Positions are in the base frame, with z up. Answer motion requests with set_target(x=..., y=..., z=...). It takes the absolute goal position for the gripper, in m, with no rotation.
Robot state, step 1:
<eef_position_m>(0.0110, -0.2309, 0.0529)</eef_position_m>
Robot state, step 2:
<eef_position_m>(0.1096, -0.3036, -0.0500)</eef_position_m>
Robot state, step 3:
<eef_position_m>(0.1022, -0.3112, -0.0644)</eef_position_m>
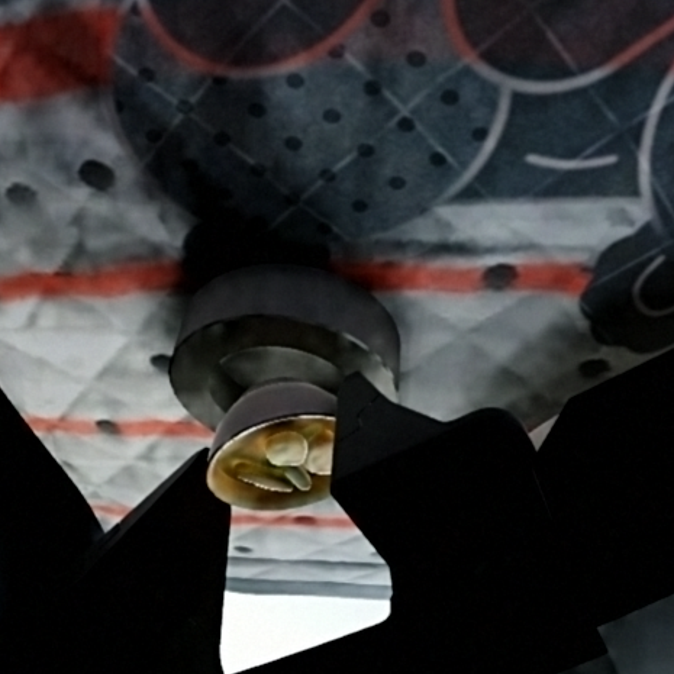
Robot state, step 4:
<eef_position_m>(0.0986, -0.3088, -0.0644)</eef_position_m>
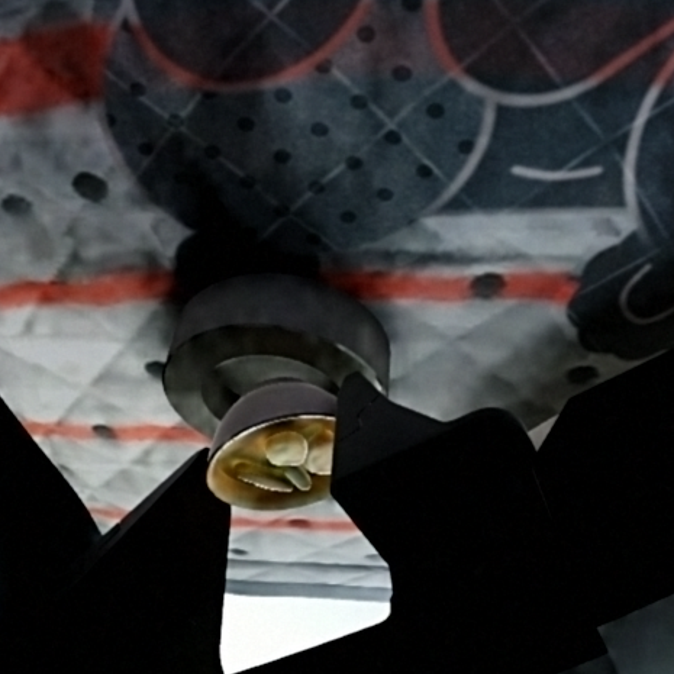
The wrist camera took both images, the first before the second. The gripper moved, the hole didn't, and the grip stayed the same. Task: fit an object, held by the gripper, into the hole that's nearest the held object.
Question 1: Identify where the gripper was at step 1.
(0.0110, -0.2309, 0.0529)
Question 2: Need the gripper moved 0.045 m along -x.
set_target(x=0.0536, y=-0.3088, z=-0.0644)
